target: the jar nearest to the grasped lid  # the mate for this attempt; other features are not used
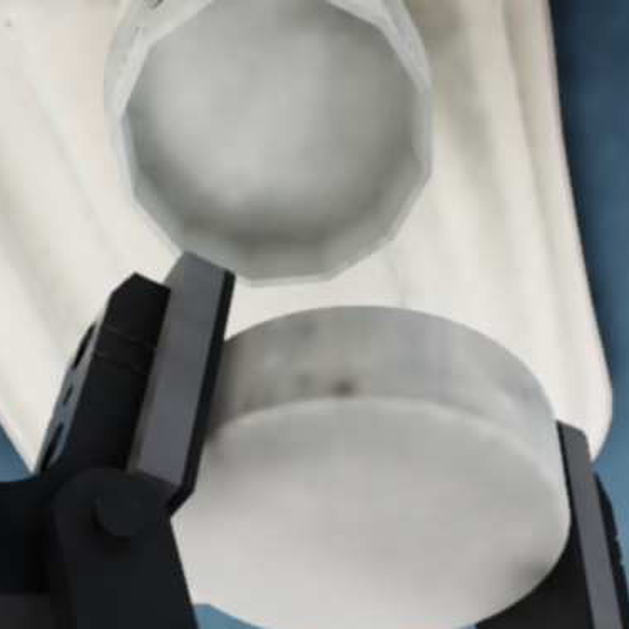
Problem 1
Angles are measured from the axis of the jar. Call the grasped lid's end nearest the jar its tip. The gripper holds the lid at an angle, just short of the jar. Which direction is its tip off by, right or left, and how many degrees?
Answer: Right, 9 degrees
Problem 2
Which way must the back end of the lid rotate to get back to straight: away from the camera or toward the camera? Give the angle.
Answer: Toward the camera, 11°
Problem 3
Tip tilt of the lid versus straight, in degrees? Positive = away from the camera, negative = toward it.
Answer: -11°
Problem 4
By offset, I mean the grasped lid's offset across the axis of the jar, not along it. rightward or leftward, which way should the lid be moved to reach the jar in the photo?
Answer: leftward
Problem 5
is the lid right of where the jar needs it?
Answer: yes
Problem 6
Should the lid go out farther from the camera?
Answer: No
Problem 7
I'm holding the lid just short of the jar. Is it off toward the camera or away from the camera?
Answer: It's off away from the camera.
